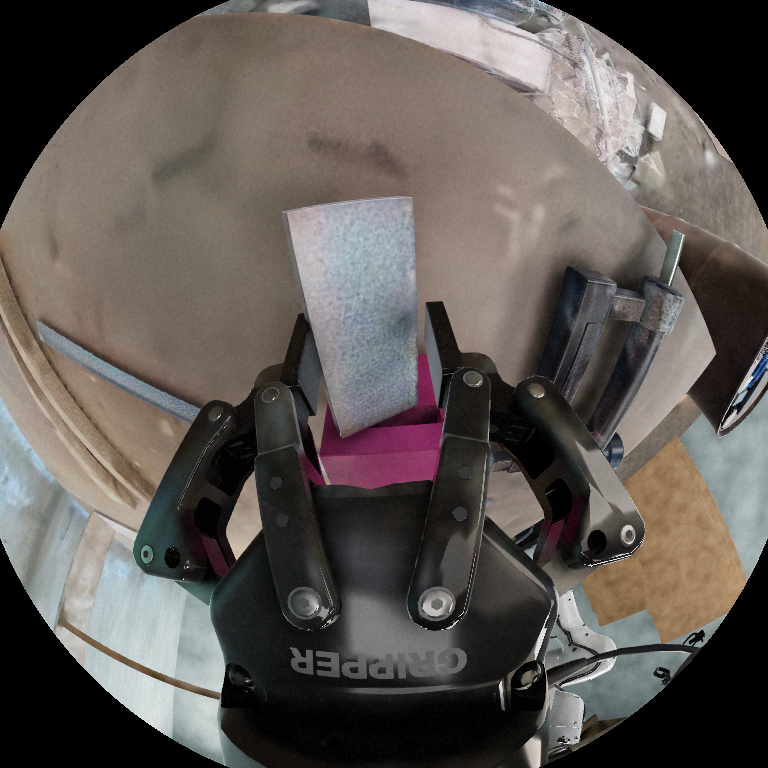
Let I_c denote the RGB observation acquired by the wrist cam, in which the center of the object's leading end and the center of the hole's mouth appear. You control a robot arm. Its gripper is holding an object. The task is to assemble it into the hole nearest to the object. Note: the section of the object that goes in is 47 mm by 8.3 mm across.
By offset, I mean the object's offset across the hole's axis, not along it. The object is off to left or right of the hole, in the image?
Left

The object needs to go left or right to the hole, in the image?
Right

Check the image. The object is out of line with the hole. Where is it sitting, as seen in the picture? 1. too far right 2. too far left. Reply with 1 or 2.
2

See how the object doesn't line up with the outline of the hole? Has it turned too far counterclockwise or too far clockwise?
counterclockwise

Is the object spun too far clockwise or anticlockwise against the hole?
anticlockwise

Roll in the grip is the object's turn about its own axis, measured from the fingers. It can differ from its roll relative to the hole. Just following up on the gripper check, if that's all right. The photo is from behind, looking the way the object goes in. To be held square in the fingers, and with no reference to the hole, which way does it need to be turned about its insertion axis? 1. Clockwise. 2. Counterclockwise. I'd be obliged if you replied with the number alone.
1
